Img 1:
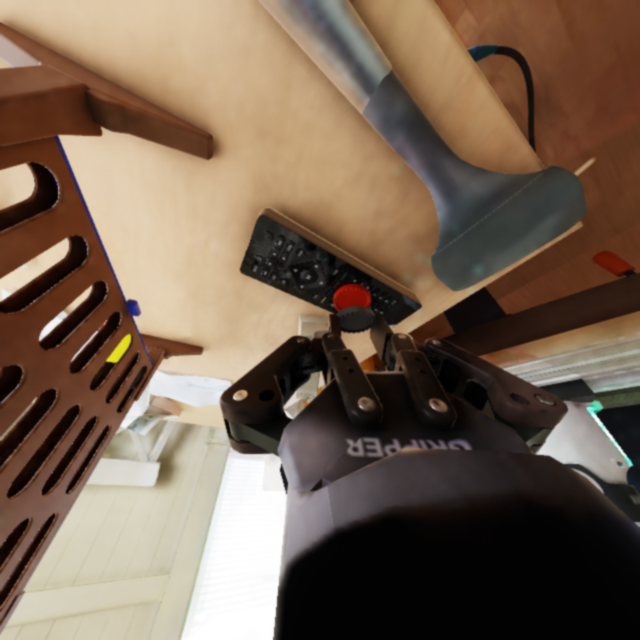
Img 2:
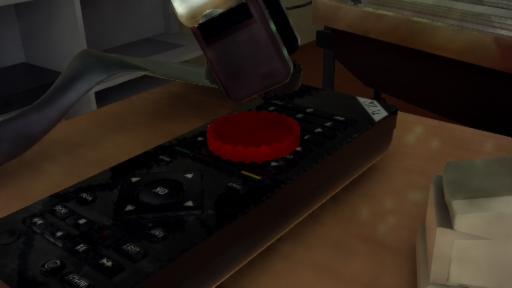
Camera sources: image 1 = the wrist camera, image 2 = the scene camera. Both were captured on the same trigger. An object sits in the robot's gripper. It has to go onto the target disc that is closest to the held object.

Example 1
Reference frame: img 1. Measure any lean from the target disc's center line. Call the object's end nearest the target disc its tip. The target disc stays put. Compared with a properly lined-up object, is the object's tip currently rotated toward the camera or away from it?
The tip is rotated 6.8° toward the camera.
